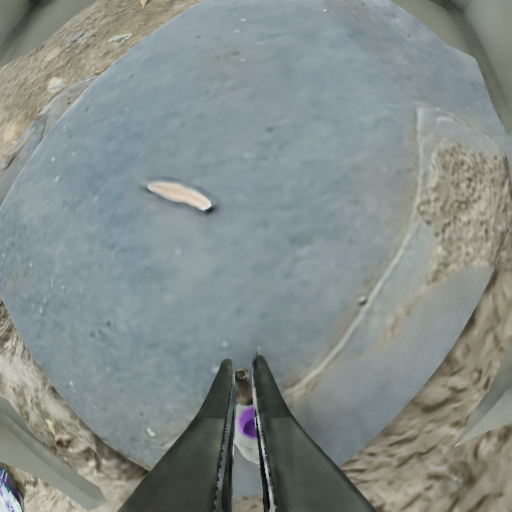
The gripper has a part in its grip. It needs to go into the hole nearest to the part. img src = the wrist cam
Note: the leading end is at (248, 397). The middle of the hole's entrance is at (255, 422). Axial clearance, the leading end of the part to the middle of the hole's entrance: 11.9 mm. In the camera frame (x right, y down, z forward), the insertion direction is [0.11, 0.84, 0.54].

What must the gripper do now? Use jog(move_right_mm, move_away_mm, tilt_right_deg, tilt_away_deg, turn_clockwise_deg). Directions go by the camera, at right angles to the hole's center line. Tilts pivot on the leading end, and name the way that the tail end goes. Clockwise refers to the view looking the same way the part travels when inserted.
jog(0.1, -8.3, 0, 0, 0)
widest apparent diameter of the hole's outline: 33 px
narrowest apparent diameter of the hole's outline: 29 px
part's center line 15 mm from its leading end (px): (243, 382)
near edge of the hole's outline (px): (260, 436)
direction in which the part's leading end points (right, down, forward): [0.10, 0.84, 0.53]
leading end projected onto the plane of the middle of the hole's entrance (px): (251, 408)
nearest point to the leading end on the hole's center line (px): (252, 412)
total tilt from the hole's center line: 0°
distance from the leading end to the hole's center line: 8.3 mm
